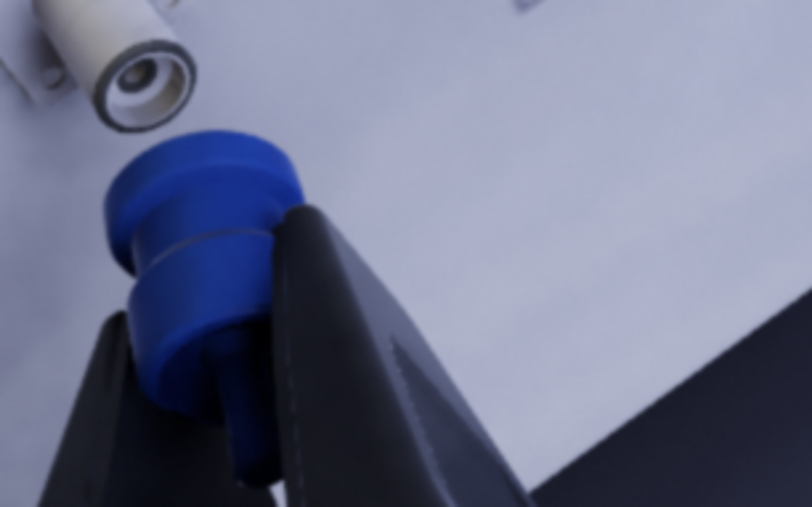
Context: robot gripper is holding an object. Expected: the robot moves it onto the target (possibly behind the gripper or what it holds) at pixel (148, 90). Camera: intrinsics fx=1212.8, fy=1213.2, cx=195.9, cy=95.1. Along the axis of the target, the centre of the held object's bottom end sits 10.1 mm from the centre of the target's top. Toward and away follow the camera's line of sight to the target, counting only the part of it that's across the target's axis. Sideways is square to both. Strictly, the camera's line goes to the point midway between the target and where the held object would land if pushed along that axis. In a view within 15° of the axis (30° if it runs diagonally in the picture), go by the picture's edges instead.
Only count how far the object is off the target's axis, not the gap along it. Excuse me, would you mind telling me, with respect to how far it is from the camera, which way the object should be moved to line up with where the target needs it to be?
Nearer the camera

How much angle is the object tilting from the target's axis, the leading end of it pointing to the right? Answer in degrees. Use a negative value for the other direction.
16

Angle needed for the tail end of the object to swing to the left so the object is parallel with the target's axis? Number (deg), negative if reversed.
-16
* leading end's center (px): (200, 196)
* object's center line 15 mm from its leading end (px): (242, 376)
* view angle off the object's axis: 49 degrees
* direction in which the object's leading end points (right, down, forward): [-0.17, -0.68, 0.71]
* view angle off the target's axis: 43 degrees
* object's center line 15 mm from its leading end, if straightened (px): (303, 346)
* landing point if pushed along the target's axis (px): (144, 114)
